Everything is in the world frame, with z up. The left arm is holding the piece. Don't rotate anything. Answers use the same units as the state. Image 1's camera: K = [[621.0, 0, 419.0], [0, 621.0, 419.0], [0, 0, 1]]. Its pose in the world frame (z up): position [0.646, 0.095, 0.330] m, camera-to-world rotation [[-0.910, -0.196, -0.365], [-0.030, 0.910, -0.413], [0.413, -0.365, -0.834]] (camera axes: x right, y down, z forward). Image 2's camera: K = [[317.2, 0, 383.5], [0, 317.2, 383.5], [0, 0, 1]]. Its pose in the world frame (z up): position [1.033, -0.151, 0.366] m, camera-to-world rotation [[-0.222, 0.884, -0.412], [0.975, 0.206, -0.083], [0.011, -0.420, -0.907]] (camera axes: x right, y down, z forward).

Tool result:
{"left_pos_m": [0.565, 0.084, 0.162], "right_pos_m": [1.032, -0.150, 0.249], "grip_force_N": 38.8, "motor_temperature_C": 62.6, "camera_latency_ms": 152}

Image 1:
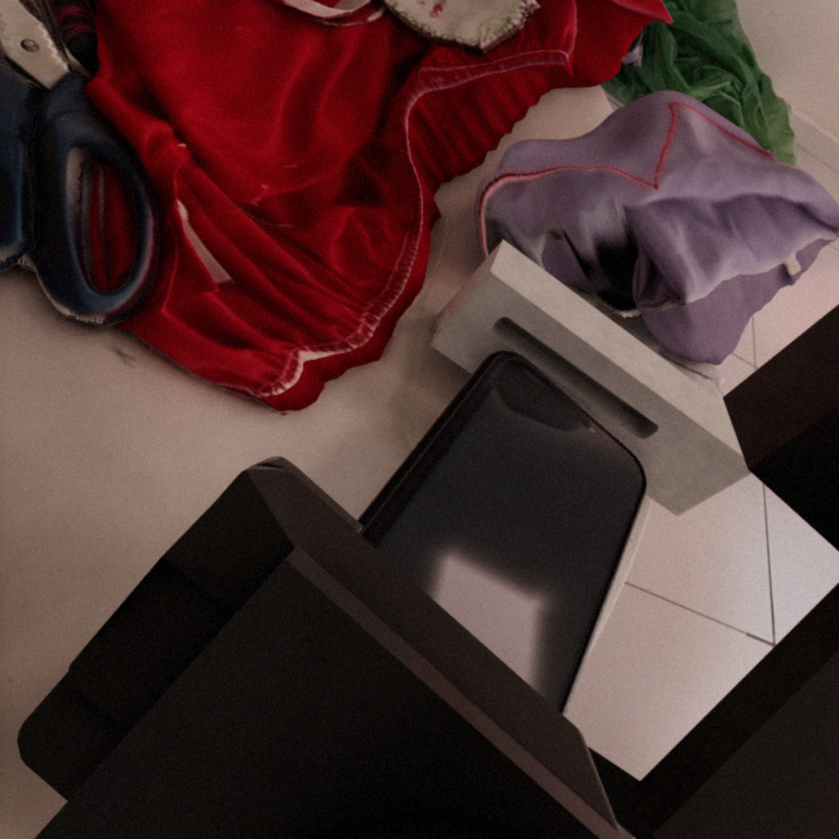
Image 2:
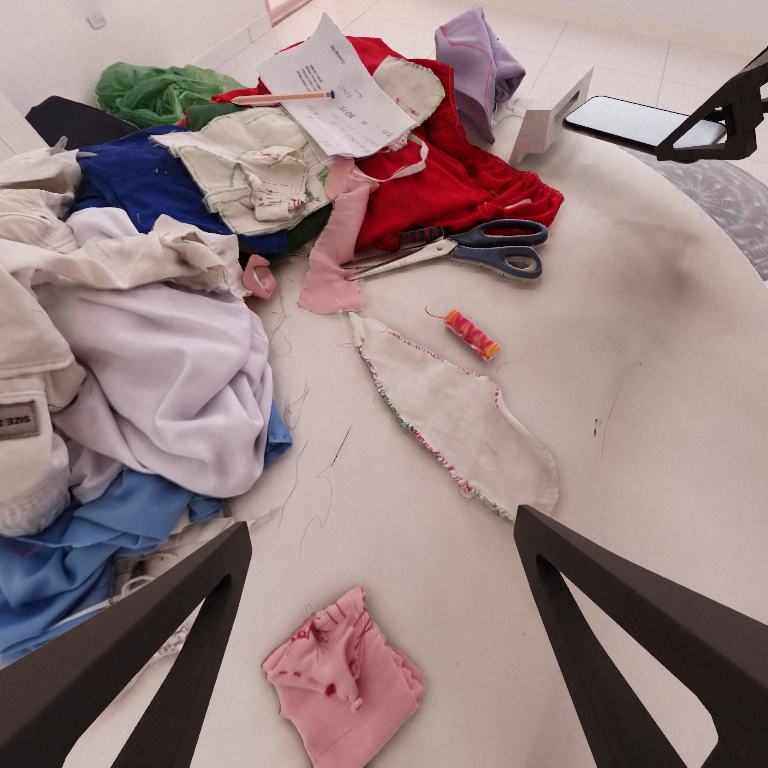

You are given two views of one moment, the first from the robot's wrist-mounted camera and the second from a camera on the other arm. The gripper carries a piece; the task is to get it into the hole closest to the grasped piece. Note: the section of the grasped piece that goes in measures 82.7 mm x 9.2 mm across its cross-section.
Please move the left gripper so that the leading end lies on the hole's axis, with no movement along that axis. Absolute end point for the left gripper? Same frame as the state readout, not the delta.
[0.568, 0.081, 0.166]

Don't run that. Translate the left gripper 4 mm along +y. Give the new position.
[0.565, 0.088, 0.162]
